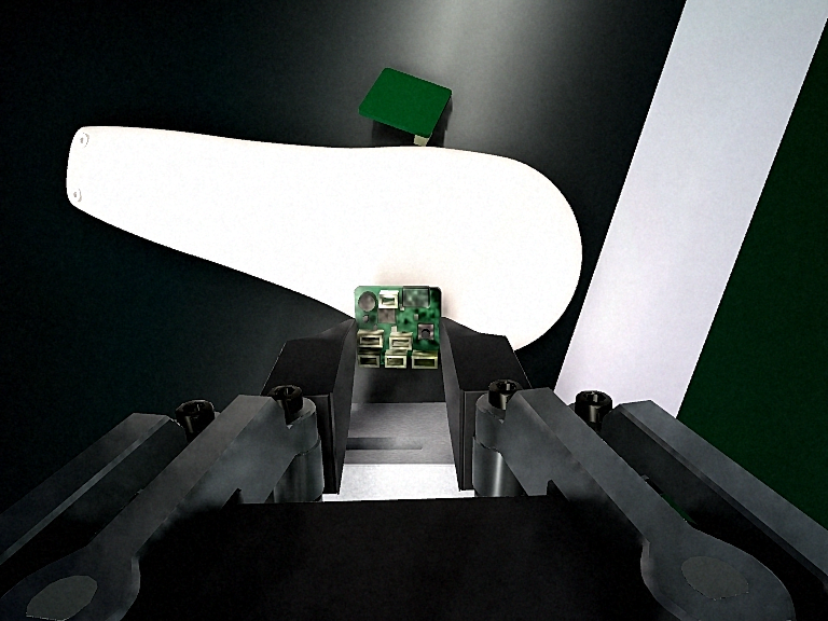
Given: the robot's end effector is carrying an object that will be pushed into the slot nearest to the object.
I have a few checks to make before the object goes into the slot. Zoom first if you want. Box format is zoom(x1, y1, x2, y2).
zoom(270, 250, 520, 500)
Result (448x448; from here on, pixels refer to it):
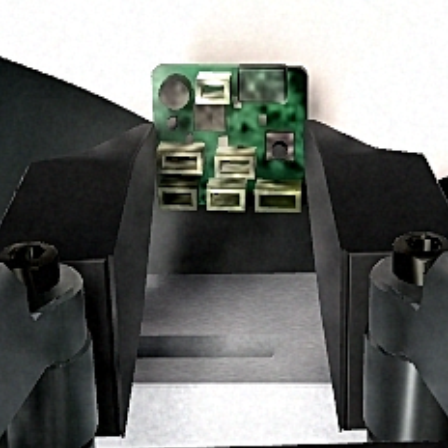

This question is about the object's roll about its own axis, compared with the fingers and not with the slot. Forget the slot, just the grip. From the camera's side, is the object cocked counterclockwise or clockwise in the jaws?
clockwise

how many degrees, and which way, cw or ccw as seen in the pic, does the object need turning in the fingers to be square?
7° ccw
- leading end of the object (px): (231, 209)
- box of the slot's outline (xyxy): [104, 334, 282, 358]

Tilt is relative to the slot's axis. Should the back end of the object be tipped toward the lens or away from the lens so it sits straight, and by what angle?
Away from the lens, 12°

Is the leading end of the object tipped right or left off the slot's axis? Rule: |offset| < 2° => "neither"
neither
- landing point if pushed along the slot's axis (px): (237, 339)
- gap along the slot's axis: 21.4 mm
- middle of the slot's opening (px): (191, 346)
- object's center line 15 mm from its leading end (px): (229, 119)

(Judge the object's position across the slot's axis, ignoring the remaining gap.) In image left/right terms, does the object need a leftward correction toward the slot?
Yes

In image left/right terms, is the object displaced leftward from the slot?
No

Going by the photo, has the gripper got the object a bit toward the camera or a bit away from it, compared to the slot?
A bit away from the camera, 2.0 mm.

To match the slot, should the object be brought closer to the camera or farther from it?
Closer
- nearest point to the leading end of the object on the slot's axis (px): (185, 214)
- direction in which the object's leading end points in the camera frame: [0.01, 0.94, 0.33]
